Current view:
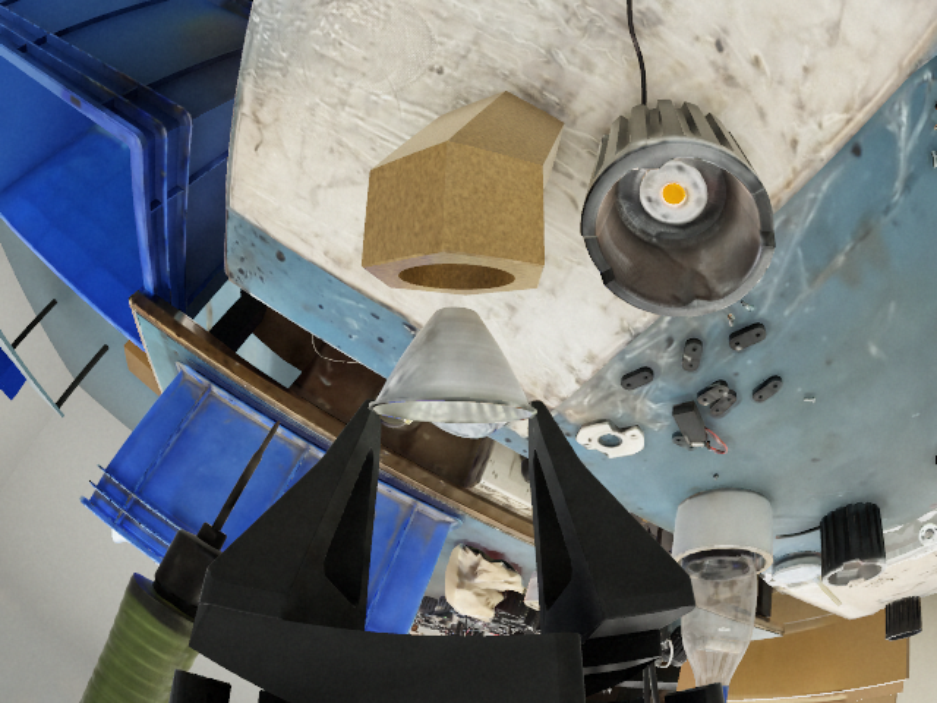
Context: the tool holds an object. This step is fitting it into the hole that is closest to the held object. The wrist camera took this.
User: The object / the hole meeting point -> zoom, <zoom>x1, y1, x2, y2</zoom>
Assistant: <zoom>300, 190, 580, 470</zoom>
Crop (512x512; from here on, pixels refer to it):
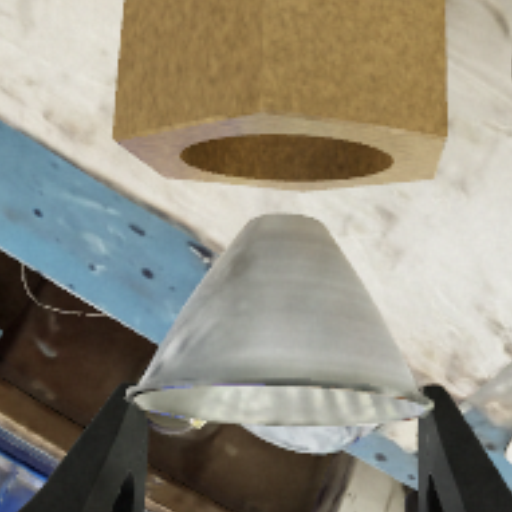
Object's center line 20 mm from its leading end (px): (281, 342)
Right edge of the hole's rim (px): (393, 164)
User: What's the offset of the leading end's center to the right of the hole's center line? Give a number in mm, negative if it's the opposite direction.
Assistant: 0
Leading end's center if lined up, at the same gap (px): (284, 228)
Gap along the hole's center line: 12 mm
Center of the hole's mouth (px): (286, 160)
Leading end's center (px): (285, 227)
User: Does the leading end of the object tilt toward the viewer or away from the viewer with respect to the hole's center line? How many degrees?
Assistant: 12 degrees away
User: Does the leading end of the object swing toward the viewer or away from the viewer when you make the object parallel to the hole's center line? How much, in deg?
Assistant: 12 degrees toward
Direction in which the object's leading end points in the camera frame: [0.03, -0.96, 0.27]
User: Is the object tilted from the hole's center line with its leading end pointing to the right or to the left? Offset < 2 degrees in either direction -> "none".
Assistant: none
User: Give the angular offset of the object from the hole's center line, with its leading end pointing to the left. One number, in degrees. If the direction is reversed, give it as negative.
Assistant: -1
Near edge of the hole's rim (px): (287, 134)
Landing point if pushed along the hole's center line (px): (288, 158)
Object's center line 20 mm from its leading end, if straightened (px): (282, 345)
